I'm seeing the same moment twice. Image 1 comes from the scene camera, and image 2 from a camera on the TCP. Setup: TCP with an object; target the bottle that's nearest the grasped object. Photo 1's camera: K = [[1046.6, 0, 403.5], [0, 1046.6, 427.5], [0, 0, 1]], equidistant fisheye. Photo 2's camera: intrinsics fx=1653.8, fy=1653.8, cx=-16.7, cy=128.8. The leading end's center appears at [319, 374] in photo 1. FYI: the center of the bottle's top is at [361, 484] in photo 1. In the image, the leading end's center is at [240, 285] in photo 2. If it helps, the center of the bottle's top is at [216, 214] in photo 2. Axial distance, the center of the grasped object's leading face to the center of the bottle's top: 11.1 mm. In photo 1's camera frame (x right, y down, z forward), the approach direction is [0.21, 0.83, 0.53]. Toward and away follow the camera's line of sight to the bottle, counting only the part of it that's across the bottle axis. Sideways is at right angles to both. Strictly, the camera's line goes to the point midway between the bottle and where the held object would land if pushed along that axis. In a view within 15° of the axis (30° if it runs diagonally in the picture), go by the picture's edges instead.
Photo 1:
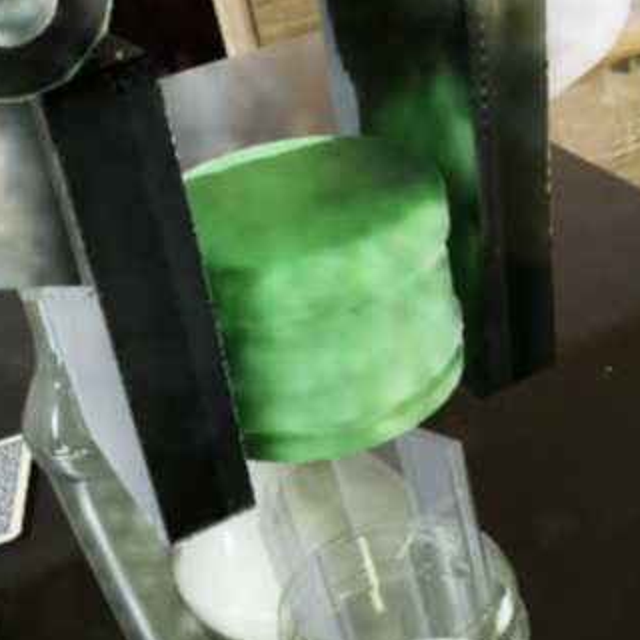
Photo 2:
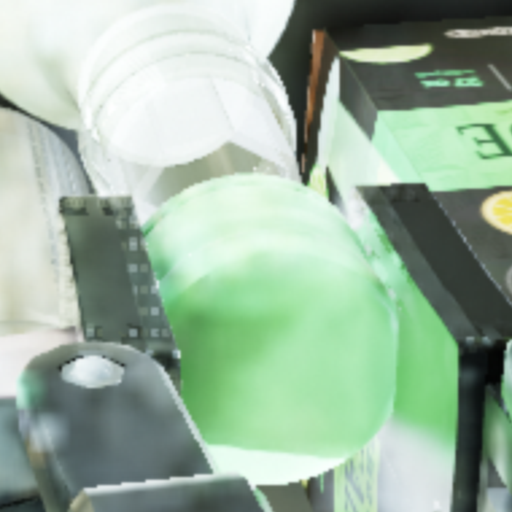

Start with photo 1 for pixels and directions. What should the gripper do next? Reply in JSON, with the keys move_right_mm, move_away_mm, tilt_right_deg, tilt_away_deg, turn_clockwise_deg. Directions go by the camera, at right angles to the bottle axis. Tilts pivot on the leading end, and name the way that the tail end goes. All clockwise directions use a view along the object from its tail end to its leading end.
{"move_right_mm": 0.9, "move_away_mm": -1.6, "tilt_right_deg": -4, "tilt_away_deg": 4, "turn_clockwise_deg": 0}
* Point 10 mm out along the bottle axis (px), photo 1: [335, 391]
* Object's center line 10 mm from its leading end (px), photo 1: [298, 272]
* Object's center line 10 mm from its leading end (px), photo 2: [259, 334]
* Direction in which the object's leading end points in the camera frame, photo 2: [-0.04, -0.38, 0.92]
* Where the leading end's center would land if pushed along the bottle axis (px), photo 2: [218, 228]
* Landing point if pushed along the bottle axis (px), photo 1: [349, 478]

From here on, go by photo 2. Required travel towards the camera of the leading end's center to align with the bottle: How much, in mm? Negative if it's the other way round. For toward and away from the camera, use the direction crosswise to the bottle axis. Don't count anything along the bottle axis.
1.8

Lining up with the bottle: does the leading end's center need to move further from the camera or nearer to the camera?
Nearer
